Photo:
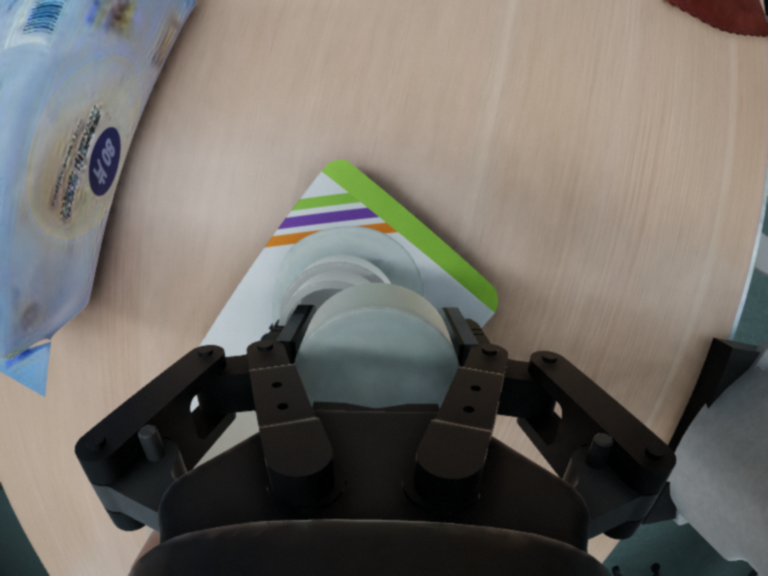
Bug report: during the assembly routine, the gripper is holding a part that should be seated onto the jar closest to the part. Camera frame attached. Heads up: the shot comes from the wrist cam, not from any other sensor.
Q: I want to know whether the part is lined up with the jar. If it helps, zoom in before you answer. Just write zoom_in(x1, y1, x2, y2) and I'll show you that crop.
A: zoom_in(210, 210, 530, 530)
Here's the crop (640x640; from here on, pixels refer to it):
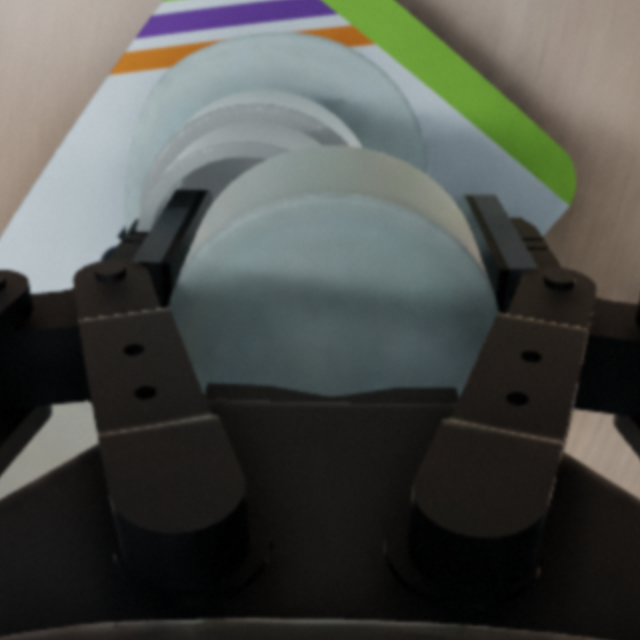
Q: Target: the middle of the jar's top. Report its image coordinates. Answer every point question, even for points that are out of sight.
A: x=247, y=255
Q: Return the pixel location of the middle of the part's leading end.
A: x=334, y=283
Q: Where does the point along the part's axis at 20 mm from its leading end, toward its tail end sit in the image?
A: x=333, y=342
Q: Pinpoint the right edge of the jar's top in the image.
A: x=363, y=274
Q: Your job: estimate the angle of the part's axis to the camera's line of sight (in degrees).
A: 28°
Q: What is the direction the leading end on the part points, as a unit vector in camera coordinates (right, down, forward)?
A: [-0.01, -0.32, 0.95]
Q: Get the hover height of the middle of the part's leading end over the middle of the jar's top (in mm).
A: 5 mm
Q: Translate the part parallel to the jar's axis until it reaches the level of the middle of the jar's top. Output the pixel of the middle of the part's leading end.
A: x=334, y=272
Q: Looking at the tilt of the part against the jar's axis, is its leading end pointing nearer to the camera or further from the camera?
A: nearer
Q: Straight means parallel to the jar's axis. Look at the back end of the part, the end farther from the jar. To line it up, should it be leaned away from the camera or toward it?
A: Toward it
